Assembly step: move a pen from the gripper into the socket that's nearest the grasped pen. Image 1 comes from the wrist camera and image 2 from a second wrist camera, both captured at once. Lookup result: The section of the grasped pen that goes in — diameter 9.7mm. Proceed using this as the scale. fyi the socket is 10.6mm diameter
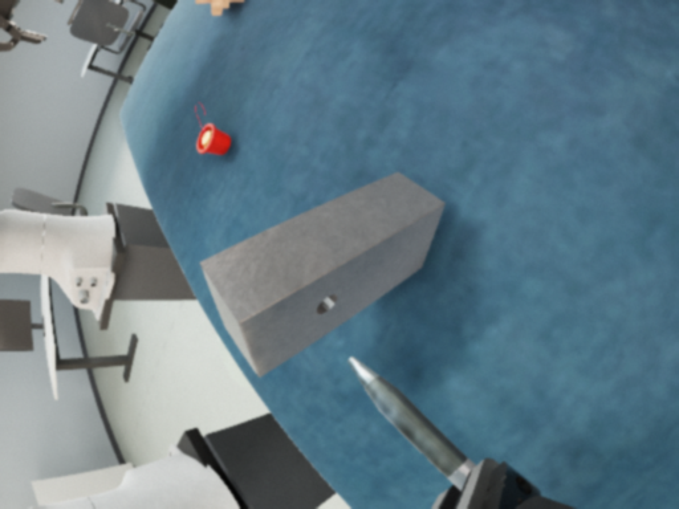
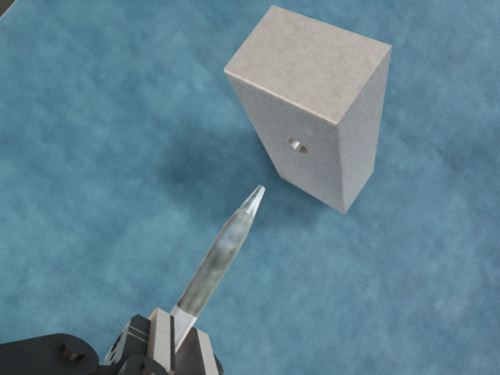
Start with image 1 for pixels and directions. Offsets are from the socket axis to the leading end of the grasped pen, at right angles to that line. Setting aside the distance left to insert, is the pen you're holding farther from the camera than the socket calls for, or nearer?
Nearer
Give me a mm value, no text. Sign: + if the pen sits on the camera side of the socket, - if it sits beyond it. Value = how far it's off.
4
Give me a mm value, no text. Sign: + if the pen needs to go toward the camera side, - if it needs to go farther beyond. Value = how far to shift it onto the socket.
-4
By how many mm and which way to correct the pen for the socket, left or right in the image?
8 mm right
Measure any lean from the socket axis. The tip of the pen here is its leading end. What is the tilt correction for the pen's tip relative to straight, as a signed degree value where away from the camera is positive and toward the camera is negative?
-6°
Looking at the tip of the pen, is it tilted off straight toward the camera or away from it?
Away
